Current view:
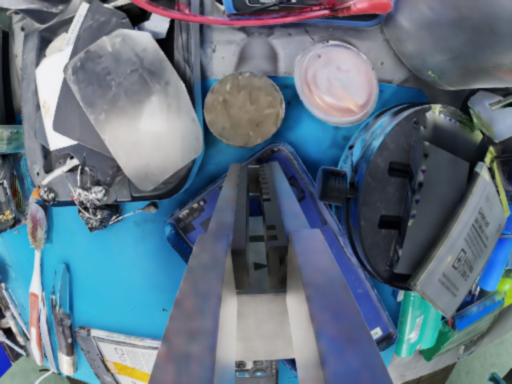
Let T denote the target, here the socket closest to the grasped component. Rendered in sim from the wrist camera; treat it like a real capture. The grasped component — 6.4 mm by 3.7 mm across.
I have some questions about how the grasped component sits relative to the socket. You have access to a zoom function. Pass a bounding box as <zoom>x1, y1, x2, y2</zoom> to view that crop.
<zoom>200, 130, 340, 270</zoom>
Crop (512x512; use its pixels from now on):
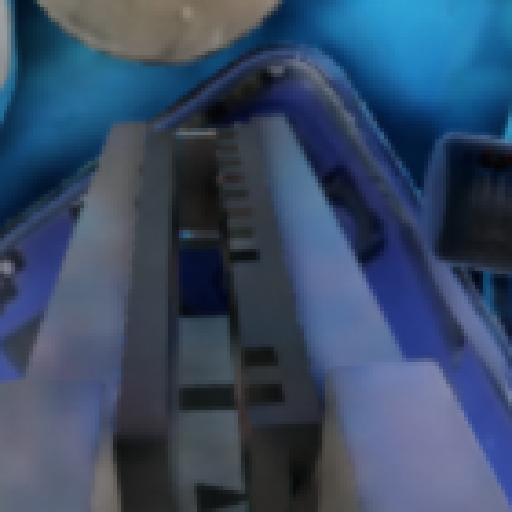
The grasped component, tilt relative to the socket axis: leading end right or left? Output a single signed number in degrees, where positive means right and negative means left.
-0.1
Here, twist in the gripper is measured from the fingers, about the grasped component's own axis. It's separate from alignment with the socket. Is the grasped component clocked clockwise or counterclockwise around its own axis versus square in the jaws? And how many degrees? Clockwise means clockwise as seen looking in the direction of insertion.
Hard to tell from this view: probably between 2.0 degrees counterclockwise and 31.0 degrees counterclockwise. I'd look again from closer, or from another side.
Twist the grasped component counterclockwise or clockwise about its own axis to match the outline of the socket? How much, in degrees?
Hard to tell from this view: probably between 15.0 degrees clockwise and 14.0 degrees counterclockwise. I'd look again from closer, or from another side.
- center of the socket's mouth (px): (211, 397)
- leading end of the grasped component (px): (204, 246)
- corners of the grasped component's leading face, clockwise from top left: (174, 245), (230, 241), (235, 248), (177, 251)
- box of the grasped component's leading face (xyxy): [174, 241, 235, 251]
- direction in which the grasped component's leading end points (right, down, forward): [0.04, 0.98, 0.18]
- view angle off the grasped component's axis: 78.3 degrees
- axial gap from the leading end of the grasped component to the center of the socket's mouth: 17.3 mm
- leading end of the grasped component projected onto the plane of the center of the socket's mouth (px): (210, 394)
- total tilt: 0.7 degrees
